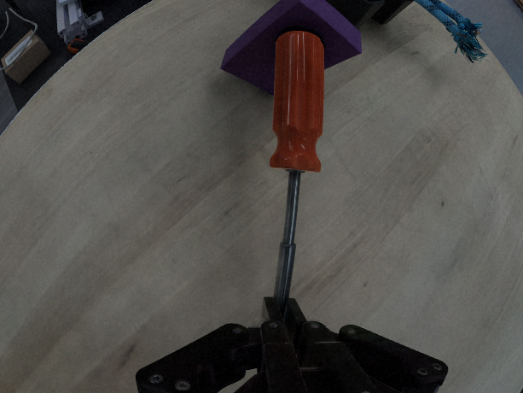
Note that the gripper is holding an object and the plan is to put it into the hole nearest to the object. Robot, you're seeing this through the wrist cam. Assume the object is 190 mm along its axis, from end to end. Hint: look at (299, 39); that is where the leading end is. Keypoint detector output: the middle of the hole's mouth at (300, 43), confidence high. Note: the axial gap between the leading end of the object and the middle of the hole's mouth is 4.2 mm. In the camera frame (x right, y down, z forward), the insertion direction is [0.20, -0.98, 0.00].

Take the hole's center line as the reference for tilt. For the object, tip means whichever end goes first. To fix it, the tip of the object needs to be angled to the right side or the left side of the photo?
It needs to be angled to the right side.
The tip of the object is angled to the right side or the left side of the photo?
It is angled to the left side.
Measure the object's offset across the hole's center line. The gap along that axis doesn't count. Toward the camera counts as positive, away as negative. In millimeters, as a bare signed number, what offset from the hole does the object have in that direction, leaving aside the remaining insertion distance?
7.8
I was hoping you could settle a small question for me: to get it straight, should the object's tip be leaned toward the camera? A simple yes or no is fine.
No
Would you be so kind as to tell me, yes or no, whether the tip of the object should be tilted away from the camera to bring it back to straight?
Yes
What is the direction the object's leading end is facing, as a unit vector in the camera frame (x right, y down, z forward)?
[0.06, -0.96, -0.26]
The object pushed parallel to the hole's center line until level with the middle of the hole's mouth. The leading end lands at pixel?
(300, 35)
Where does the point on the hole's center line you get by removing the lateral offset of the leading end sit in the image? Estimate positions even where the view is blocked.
(299, 47)
